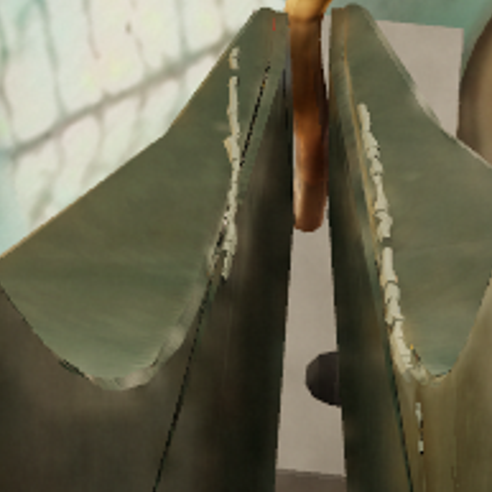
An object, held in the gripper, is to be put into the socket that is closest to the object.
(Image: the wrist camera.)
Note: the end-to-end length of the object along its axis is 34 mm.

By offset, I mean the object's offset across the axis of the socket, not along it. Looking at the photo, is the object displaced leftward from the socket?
Yes
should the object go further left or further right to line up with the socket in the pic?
further right
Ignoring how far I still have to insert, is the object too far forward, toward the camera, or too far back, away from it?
It's too far back.
